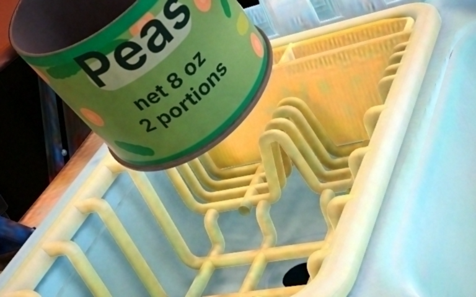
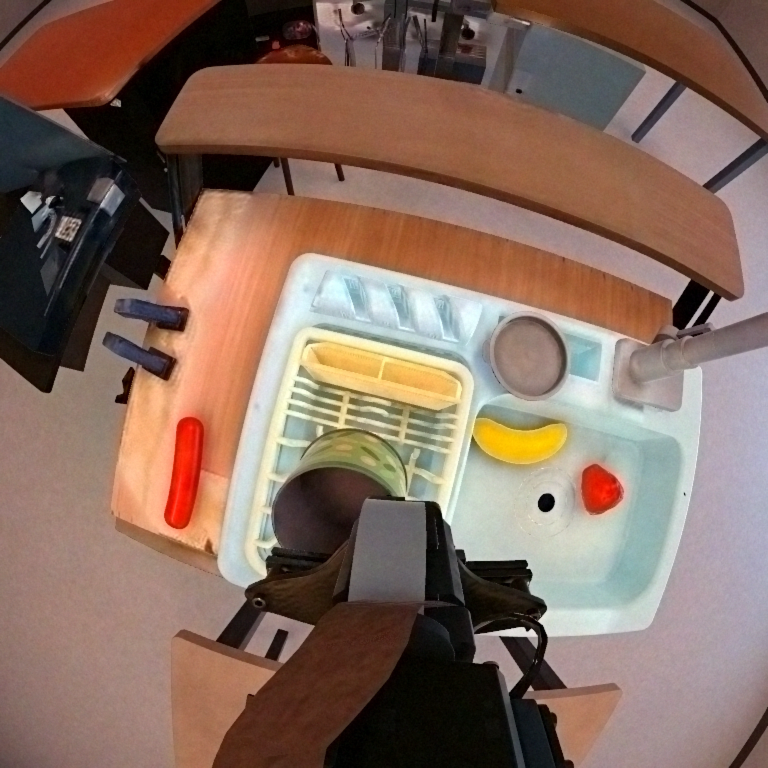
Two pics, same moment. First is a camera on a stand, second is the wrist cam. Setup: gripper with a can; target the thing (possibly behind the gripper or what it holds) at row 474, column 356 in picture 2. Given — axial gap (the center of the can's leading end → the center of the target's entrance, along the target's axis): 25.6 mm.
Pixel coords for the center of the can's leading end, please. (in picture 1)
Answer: (188, 94)

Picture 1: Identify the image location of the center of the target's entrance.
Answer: (225, 152)

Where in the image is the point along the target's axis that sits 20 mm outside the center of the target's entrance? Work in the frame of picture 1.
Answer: (200, 105)

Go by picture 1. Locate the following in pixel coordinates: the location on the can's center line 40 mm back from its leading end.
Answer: (120, 12)

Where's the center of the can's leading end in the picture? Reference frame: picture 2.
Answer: (351, 480)

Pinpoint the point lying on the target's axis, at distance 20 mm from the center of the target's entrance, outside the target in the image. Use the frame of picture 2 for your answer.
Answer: (355, 478)

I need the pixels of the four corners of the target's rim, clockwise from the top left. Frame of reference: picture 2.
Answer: (303, 334), (467, 373), (411, 603), (250, 564)

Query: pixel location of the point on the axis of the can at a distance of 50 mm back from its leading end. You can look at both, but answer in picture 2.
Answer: (338, 522)

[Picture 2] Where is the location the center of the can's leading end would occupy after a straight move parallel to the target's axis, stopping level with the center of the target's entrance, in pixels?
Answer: (353, 475)

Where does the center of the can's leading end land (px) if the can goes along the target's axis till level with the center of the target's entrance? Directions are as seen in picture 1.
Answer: (220, 154)

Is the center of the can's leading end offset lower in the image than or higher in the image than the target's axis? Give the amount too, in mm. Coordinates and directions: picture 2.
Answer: Lower, 0.7 mm

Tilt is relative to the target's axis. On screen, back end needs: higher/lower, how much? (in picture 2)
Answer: Higher, 16°

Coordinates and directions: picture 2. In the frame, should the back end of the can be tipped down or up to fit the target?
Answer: up

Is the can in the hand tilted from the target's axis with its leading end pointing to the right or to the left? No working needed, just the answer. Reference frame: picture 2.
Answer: Right

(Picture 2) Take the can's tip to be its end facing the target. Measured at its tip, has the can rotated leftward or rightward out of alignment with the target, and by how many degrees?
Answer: Rightward, 4°

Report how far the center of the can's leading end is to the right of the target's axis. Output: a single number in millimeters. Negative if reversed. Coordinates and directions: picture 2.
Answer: -1.8

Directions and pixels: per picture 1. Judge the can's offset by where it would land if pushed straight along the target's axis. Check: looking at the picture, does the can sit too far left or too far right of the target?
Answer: Too far left

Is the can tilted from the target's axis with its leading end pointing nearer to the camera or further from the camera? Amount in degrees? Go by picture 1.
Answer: Further, 14 deg

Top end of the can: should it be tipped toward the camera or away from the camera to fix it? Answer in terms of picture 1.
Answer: away

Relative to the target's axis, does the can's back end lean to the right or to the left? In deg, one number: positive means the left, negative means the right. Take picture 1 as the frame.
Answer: 10

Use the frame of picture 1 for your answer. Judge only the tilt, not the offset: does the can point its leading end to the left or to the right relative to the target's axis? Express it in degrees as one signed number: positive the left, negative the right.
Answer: -10
